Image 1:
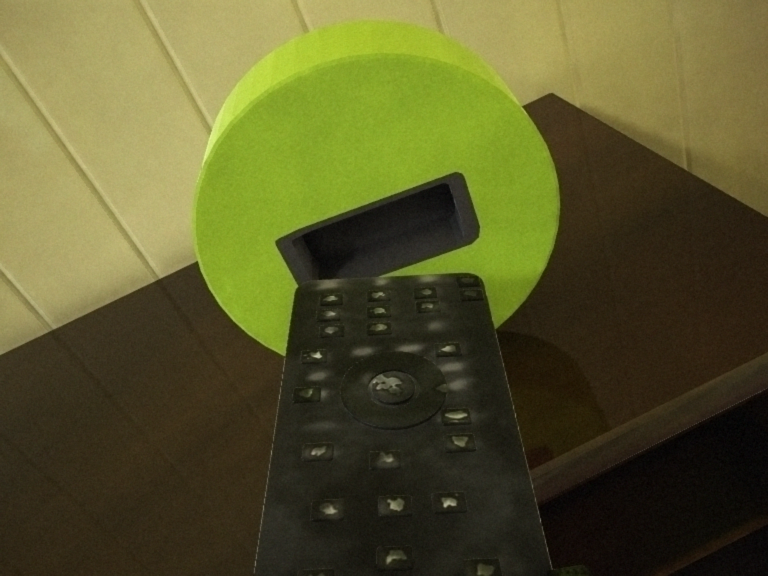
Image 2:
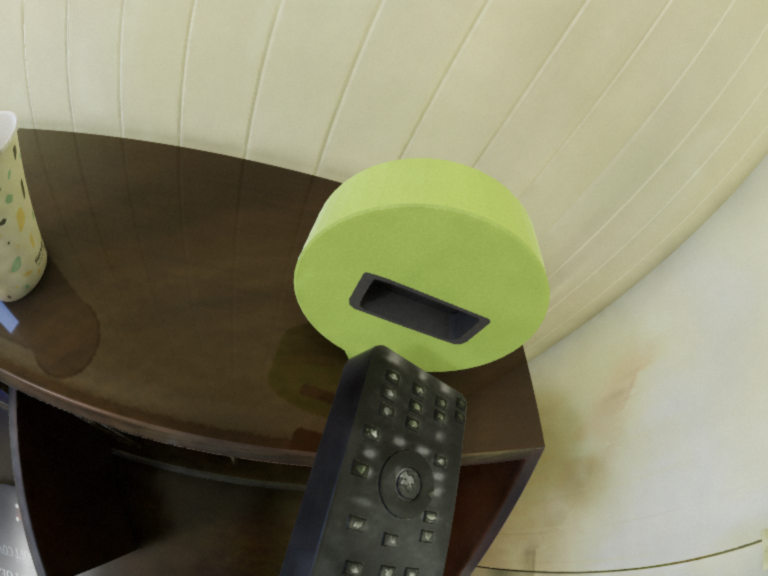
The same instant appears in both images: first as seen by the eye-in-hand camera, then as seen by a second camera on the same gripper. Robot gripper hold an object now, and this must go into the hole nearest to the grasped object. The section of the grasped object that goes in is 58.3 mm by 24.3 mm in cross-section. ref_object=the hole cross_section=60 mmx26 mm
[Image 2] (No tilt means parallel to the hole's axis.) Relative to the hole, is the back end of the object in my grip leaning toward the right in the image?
No

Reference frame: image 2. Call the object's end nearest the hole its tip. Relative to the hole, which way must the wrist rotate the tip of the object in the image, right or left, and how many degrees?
Left, 4 degrees

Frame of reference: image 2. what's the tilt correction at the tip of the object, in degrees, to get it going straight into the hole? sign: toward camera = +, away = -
+3°

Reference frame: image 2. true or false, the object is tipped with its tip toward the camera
false

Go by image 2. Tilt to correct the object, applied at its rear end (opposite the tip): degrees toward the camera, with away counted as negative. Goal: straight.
-3°

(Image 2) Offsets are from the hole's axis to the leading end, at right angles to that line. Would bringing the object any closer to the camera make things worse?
No

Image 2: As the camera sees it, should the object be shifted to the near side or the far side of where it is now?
the near side

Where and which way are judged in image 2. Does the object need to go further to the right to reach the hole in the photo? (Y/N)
Y

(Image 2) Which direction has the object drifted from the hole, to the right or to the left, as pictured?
It has drifted to the left.

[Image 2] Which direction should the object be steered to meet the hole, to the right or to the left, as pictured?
It should be steered to the right.

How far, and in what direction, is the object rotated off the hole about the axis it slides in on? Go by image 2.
17 degrees clockwise

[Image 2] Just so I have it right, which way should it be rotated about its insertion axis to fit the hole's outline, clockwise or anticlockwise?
Anticlockwise

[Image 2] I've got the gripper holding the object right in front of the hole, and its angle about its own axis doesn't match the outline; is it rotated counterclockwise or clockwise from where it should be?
It's rotated 17° clockwise from where it should be.
